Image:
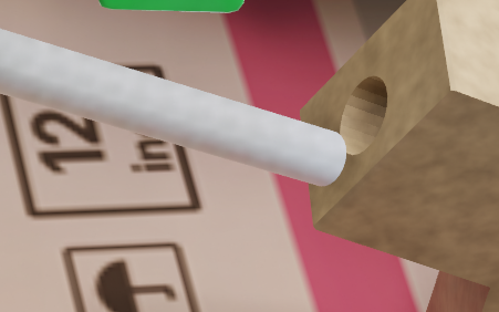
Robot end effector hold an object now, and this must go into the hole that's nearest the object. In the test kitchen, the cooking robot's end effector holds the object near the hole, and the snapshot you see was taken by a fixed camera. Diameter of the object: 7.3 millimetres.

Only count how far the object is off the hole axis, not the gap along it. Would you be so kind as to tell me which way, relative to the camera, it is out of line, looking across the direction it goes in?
Toward the camera

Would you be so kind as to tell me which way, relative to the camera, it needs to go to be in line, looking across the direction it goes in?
Away from the camera

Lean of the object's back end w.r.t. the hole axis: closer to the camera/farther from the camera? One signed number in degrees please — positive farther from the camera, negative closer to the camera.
-13
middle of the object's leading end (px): (326, 158)
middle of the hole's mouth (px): (363, 115)
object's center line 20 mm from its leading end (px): (211, 124)
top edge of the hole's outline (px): (377, 76)
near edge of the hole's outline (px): (383, 121)
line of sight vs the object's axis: 48°
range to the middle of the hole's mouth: 41.6 cm
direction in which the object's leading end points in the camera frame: [0.67, 0.22, 0.70]
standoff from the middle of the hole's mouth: 5.9 mm
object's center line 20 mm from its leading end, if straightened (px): (194, 113)
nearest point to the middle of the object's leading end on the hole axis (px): (326, 102)
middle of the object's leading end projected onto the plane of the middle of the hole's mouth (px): (363, 171)
